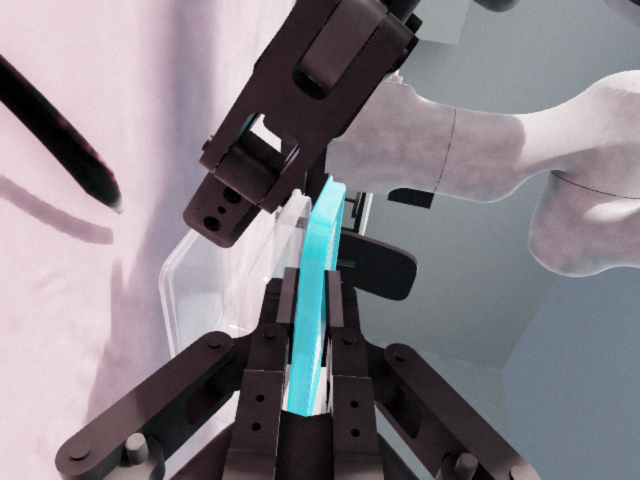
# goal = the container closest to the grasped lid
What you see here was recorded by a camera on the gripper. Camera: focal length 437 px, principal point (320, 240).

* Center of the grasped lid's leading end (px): (308, 309)
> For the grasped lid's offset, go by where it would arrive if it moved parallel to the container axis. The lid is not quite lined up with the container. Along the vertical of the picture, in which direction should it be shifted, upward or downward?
Downward
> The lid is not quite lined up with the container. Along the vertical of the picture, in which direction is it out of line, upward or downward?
Upward
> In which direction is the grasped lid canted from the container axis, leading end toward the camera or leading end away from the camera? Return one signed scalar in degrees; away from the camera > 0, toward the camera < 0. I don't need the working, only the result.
-1
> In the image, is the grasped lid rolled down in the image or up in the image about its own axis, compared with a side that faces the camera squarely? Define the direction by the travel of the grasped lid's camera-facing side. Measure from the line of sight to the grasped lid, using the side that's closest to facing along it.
Down
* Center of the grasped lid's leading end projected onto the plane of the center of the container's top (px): (286, 304)
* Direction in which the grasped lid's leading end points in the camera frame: [-0.99, -0.14, 0.09]
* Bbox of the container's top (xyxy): [255, 184, 313, 451]
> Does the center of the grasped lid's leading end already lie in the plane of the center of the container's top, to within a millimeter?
No
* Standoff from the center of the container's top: 13.8 mm
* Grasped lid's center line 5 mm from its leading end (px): (316, 311)
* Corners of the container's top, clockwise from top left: (313, 184), (297, 330), (255, 451), (258, 297)
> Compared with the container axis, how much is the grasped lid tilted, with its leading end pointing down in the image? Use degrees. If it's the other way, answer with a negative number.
5
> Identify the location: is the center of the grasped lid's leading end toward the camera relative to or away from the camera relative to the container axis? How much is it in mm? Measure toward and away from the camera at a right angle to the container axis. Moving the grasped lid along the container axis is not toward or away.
Hard to tell from this view: probably between 11.0 mm toward and 6.0 mm away. I'd look again from closer, or from another side.
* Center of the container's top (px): (284, 319)
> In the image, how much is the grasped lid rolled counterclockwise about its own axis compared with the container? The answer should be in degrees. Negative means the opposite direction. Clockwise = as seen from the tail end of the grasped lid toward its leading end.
-16
